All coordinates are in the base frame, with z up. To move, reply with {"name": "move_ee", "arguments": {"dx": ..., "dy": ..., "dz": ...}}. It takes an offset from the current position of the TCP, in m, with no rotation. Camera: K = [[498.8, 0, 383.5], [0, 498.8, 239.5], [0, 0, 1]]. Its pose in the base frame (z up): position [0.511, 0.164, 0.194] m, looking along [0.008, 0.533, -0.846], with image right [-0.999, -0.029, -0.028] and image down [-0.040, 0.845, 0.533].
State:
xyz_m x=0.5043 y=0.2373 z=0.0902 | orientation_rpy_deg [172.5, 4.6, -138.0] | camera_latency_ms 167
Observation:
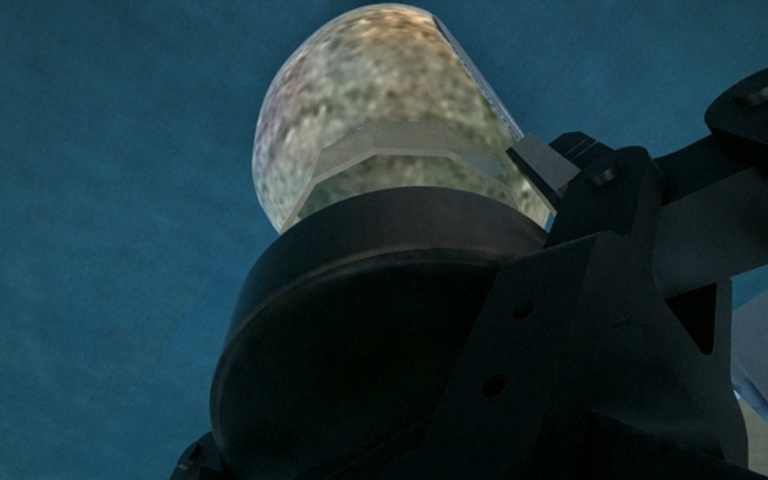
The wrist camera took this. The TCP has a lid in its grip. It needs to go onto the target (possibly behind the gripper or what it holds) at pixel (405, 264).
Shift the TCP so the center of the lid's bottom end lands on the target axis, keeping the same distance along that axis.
{"name": "move_ee", "arguments": {"dx": 0.0004, "dy": -0.0002, "dz": 0.0000}}
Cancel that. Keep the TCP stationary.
{"name": "move_ee", "arguments": {"dx": 0.0000, "dy": 0.0000, "dz": 0.0000}}
